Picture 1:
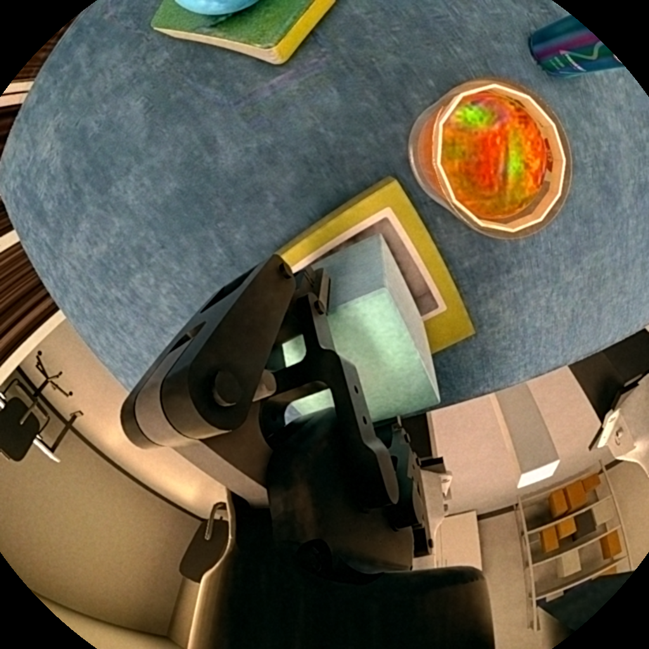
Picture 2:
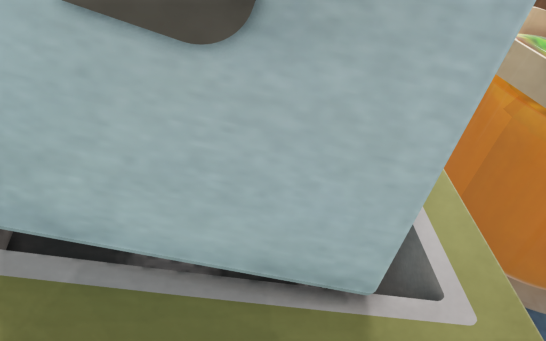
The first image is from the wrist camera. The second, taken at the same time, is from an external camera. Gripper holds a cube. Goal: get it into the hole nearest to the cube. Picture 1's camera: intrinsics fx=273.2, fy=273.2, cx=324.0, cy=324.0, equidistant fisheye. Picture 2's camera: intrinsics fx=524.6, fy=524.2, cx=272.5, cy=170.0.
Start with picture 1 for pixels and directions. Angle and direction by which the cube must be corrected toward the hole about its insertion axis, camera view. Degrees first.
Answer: 5° counterclockwise
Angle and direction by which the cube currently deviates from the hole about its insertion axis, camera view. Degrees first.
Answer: 5° clockwise
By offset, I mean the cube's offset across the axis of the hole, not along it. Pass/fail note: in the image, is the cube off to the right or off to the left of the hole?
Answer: Off to the left
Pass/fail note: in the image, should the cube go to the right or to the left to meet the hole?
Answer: To the right
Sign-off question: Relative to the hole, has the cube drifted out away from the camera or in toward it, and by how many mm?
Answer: Out away from the camera, 6.5 mm
